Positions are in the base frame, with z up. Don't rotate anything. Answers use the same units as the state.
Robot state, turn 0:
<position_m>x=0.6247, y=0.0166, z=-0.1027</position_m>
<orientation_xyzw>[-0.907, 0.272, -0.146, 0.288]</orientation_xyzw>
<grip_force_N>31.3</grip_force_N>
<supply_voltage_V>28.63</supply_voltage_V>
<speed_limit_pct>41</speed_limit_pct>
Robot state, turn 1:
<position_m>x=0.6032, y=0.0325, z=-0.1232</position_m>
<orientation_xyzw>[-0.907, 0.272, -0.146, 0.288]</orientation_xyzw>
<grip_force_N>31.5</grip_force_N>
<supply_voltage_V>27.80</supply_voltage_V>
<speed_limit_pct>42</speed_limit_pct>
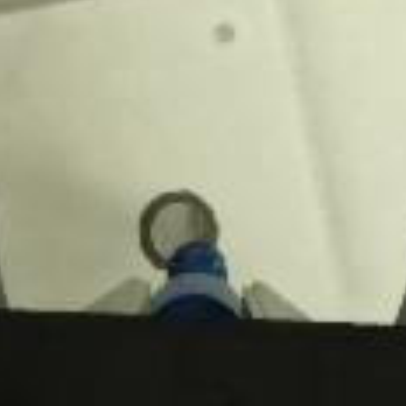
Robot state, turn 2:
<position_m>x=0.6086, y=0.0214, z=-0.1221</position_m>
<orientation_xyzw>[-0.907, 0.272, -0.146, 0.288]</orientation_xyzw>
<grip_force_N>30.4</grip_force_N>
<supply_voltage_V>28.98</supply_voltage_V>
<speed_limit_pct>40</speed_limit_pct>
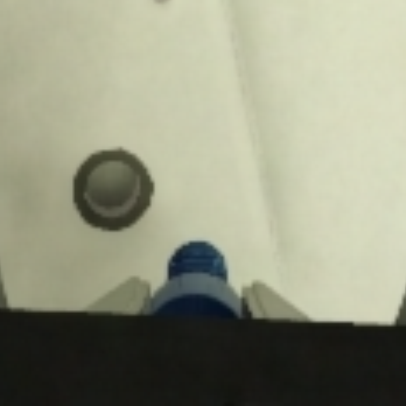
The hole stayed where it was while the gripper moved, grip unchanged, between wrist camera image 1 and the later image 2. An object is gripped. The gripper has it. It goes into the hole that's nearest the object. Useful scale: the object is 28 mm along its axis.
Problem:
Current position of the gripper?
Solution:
x=0.6086, y=0.0214, z=-0.1221

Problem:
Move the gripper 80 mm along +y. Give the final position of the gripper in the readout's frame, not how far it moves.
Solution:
x=0.6086, y=0.1014, z=-0.1221

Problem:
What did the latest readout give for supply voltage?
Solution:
28.98 V
